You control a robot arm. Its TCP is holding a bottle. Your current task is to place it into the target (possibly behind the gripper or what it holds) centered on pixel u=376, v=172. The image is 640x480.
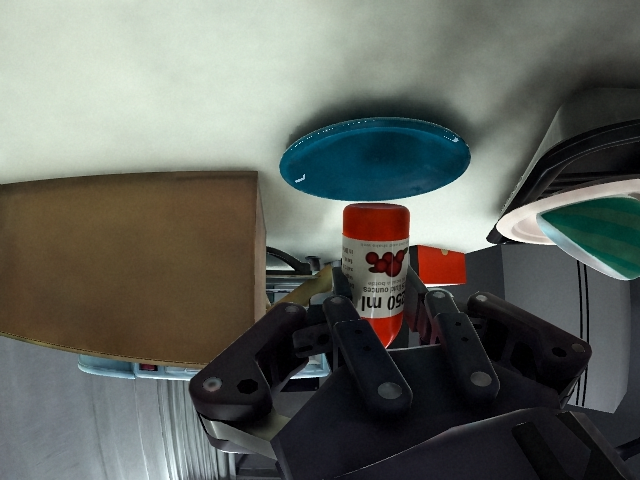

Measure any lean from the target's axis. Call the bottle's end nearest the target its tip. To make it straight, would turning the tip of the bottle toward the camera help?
No

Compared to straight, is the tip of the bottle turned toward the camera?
Yes

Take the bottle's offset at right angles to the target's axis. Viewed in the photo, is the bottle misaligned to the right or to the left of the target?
Left

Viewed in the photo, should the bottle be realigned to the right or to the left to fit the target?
Right

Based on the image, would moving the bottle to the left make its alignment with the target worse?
Yes

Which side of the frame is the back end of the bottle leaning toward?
Left

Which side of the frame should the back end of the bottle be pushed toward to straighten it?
Right
